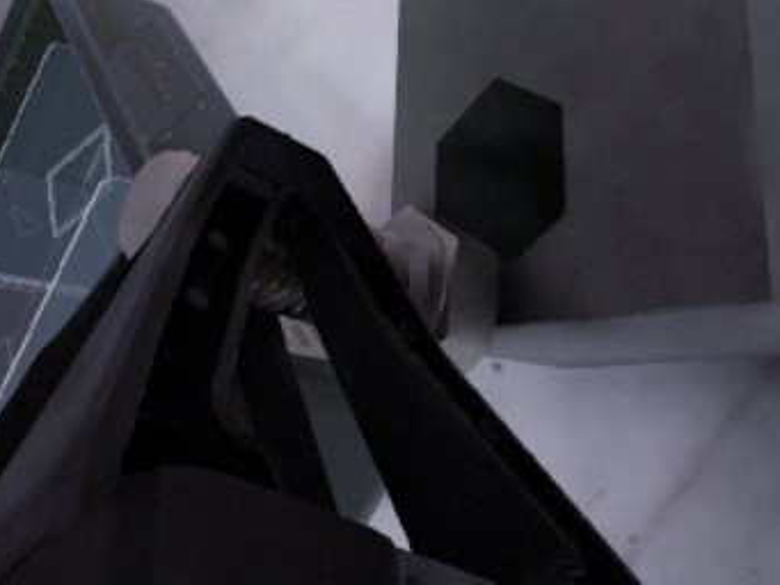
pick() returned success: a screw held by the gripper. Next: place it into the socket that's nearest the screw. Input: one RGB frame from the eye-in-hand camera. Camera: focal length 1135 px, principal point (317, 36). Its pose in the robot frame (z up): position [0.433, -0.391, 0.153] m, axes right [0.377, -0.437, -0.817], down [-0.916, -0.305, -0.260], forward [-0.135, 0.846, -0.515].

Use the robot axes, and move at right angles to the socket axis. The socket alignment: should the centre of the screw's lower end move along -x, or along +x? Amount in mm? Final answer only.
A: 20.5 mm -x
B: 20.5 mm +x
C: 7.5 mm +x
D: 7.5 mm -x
B
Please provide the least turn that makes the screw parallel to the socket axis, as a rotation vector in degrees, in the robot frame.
[2, -7, 0]
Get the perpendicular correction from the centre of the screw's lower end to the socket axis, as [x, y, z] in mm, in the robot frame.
[20.5, 4.1, 0.0]
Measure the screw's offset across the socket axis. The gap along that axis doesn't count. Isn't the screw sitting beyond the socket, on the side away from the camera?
Yes
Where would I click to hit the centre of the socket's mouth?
(495, 175)
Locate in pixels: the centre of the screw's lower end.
(442, 310)
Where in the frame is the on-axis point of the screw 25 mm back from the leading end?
(306, 261)
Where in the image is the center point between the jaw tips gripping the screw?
(237, 196)
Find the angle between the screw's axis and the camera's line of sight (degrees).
49.6
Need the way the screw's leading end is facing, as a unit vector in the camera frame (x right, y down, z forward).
[0.78, 0.38, 0.49]
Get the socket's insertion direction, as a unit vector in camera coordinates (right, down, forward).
[0.82, 0.26, 0.52]
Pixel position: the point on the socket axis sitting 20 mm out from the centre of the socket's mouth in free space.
(388, 147)
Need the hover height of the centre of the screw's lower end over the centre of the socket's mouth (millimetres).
2.6
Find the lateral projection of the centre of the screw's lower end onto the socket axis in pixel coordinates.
(482, 172)
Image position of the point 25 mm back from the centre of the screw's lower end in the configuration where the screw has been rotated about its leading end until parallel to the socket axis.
(300, 285)
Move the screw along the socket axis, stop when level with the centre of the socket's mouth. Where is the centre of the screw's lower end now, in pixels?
(455, 313)
